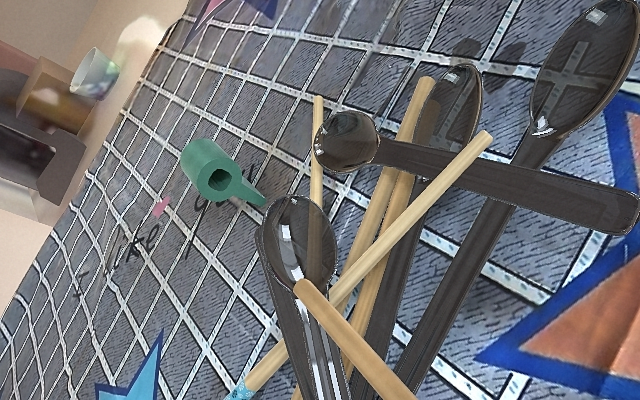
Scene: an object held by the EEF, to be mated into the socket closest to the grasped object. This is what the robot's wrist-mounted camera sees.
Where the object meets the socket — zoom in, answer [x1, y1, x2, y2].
[140, 110, 390, 360]
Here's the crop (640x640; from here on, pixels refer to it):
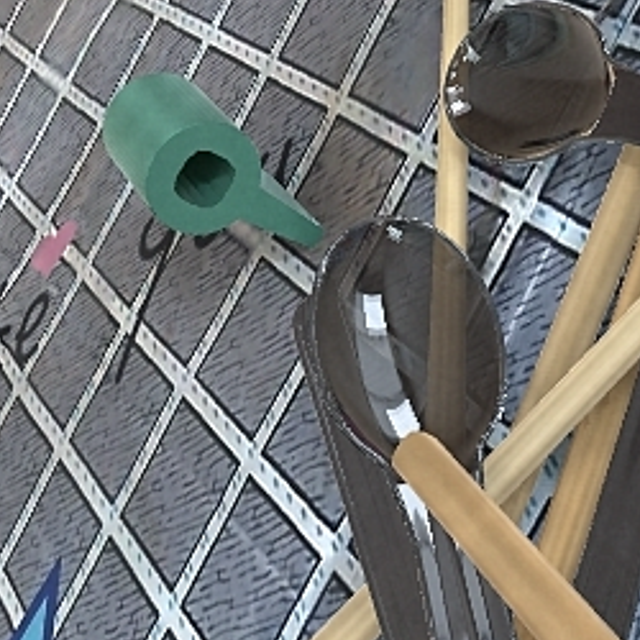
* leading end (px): [413, 451]
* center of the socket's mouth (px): [204, 179]
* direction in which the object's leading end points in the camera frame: [-0.43, -0.33, 0.84]
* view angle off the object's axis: 37°
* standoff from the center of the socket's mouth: 121 mm
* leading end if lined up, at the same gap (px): [444, 454]
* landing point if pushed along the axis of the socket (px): [181, 174]
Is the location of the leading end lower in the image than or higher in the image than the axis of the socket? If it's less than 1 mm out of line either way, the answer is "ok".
higher
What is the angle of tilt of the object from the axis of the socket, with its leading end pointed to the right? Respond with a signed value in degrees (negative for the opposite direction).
2
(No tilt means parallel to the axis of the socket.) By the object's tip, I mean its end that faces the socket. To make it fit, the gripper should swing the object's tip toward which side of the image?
Left
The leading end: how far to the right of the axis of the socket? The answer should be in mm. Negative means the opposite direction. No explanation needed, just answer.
-5
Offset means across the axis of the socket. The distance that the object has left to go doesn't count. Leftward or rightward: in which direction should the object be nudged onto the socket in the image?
Rightward
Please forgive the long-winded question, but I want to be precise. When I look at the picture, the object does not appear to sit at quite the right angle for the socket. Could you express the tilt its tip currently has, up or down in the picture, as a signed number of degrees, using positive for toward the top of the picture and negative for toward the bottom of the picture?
-4°
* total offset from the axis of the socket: 6 mm
